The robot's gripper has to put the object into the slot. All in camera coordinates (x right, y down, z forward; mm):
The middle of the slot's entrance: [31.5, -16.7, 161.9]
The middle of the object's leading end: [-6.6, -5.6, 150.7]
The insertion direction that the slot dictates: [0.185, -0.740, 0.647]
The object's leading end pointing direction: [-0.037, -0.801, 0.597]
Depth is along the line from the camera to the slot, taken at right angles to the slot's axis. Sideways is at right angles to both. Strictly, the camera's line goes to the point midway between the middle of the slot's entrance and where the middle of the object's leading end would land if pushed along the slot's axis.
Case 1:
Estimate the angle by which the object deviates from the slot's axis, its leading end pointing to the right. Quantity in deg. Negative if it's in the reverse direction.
-13

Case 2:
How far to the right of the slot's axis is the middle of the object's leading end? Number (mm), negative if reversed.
-34.5

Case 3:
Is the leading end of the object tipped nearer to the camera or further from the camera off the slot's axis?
Nearer
